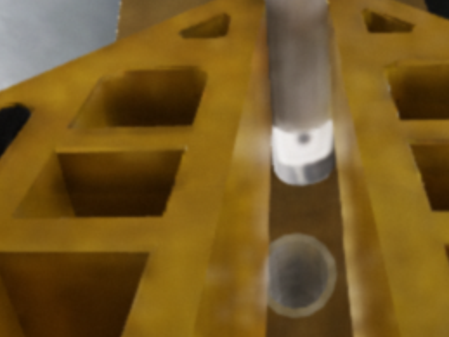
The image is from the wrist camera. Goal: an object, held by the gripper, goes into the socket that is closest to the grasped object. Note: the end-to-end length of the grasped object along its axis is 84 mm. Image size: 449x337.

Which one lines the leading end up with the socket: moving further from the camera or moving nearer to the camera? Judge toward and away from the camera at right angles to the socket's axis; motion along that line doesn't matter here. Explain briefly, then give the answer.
Leading end at (305, 173), socket at (296, 273)
Gap along the axis ≈ 19.5 mm
Pushed straight in, it lands at (310, 251)
Its miss has a component of 20.4 px further from the camera
Scale that way ≈ 7.34 px/mm
Offset = 20.4 / 7.34 = 2.8 mm
Answer: nearer

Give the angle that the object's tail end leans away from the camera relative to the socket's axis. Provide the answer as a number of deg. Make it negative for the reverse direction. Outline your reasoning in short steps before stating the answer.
Leading end at (305, 173)
20 mm back along its center line: (299, 51)
If it were straight, that would be at (298, 74)
The difference has a component of 24.9 px further from the camera
At about 6.58 px/mm, that's 24.9 / 6.58 = 3.8 mm
Its tail end leans asin(3.8 / 20) = 11° that way, so its leading end points nearer to the camera
Answer: +11

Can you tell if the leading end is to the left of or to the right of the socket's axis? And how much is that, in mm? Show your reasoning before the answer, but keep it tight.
Leading end at (305, 173), socket at (296, 273)
Gap along the axis ≈ 19.5 mm
Pushed straight in, it lands at (310, 251)
Its miss has a component of 16.1 px to the right
Scale that way ≈ 6.65 px/mm
Offset = 16.1 / 6.65 = 2.4 mm
Answer: right, 2.4 mm
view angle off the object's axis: 43°
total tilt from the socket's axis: 11°
